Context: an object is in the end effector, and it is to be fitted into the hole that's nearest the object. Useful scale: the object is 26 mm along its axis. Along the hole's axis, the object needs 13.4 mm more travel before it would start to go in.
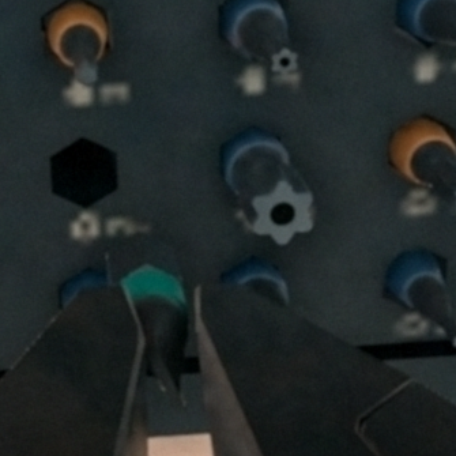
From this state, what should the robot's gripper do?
Tilt the object's back end 3.8° further from the camera, pivoting on its leading end. Shift the object 0.4 cm to the left and 0.5 cm nearer to the camera. Then push it straight in.
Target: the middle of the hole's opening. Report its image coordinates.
(84, 172)
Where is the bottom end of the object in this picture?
(139, 264)
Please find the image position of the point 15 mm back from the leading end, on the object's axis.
(154, 327)
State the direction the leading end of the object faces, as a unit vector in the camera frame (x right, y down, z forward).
[0.00, -0.33, 0.95]
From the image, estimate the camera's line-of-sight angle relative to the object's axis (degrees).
21.7
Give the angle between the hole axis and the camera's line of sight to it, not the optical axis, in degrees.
20.8
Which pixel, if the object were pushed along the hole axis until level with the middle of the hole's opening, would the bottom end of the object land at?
(126, 211)
